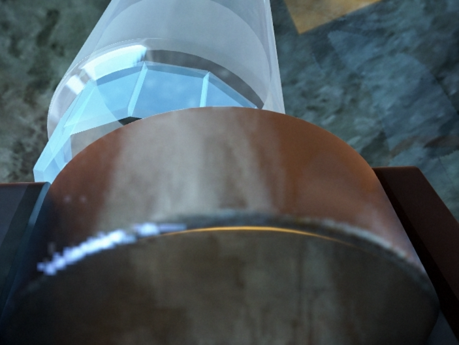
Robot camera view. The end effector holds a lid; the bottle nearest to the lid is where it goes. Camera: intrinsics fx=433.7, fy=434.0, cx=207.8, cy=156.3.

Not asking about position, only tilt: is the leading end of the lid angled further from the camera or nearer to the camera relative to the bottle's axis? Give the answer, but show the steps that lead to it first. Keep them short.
If it were straight, the lid would be seen about 52° from end-on
It's seen about 51° from end-on
Its tail end leans 52 - 51 = 1° nearer to the camera, so its leading end points further from the camera
Answer: further
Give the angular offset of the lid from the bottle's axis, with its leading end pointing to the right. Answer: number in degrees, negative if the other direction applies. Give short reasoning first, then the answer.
Leading end at (214, 246)
10 mm back along its center line: (218, 318)
If it were straight, that would be at (210, 319)
The difference has a component of 8.4 px to the right
At about 9.1 px/mm, that's 8.4 / 9.1 = 0.9 mm
Its tail end leans asin(0.9 / 10) = 5° that way, so its leading end points to the left
Answer: -5
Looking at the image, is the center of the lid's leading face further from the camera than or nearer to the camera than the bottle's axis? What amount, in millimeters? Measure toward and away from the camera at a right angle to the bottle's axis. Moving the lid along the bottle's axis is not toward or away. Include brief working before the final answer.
Leading end at (214, 246), bottle at (155, 209)
Gap along the axis ≈ 9.9 mm
Pushed straight on, it lands at (217, 192)
Its miss has a component of 25.8 px nearer to the camera
Scale that way ≈ 4.7 px/mm
Offset = 25.8 / 4.7 = 5.5 mm
Answer: 5.5 mm nearer
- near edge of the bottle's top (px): (162, 110)
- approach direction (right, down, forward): [0.06, -0.64, 0.77]
